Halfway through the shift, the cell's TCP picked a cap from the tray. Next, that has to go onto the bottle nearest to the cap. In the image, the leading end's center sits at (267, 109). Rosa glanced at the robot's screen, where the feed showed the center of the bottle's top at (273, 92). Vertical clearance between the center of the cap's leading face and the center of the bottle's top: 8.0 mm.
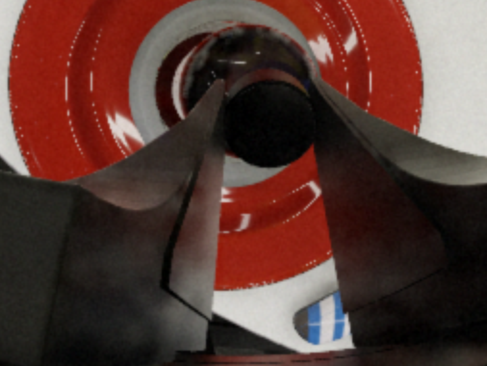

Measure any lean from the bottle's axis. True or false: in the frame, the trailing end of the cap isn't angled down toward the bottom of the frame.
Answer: False
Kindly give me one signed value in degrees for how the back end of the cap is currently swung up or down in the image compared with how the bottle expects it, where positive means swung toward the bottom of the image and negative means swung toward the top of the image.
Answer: +11°
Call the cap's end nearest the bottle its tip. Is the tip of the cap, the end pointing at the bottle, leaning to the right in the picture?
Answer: Yes
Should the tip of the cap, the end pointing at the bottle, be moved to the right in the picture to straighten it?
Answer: No
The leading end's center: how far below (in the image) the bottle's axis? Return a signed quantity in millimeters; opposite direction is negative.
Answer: 5
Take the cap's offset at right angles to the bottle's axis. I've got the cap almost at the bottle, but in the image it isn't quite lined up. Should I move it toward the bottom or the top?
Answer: top
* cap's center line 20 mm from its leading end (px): (271, 125)
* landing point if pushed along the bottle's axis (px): (261, 108)
